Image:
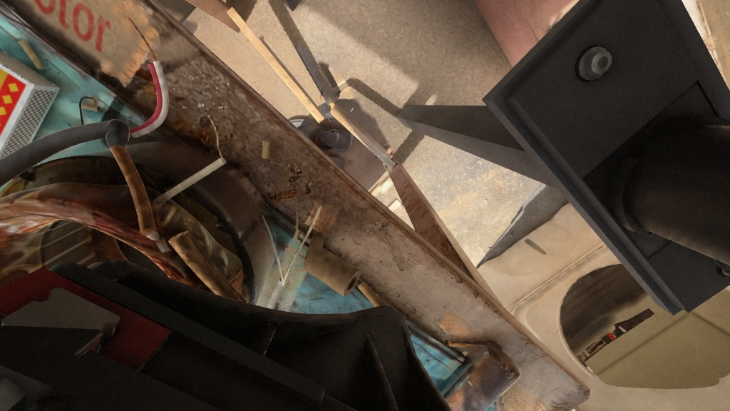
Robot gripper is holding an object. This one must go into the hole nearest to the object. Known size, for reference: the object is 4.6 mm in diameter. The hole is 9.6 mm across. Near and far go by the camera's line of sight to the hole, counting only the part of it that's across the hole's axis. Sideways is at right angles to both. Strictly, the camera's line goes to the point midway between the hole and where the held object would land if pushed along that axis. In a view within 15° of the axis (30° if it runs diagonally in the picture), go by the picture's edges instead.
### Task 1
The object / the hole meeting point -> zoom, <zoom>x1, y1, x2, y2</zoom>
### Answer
<zoom>310, 230, 410, 330</zoom>
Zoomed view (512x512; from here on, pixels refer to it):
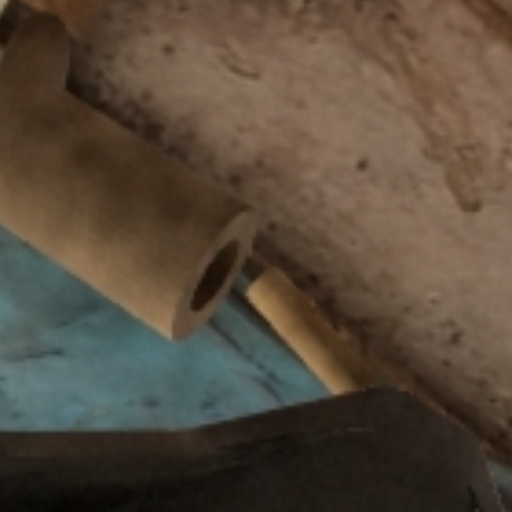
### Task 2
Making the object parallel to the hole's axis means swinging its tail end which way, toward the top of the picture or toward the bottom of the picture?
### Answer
Up
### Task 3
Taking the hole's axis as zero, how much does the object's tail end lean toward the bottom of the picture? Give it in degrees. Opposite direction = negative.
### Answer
15
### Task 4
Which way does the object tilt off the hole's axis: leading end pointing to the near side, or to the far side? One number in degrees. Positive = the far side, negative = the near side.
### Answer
1
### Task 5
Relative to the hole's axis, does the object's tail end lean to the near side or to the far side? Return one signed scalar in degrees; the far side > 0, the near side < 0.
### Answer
-1
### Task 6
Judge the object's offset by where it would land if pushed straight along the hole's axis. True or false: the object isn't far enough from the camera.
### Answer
True
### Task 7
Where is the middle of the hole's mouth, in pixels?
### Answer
(215,275)
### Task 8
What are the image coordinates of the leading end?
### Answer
(262,281)
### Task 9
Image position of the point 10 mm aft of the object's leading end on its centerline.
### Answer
(325,351)
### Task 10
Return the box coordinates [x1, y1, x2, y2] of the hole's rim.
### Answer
[191, 238, 239, 312]
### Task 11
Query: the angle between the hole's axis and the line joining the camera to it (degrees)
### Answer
74
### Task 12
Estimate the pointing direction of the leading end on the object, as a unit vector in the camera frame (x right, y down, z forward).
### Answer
[-0.66, -0.61, 0.43]
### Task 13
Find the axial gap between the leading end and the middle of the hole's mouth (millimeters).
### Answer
7.1
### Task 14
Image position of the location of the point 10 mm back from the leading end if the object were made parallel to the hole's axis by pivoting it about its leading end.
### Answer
(340,332)
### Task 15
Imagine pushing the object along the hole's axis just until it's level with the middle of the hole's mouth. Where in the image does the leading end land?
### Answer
(209,247)
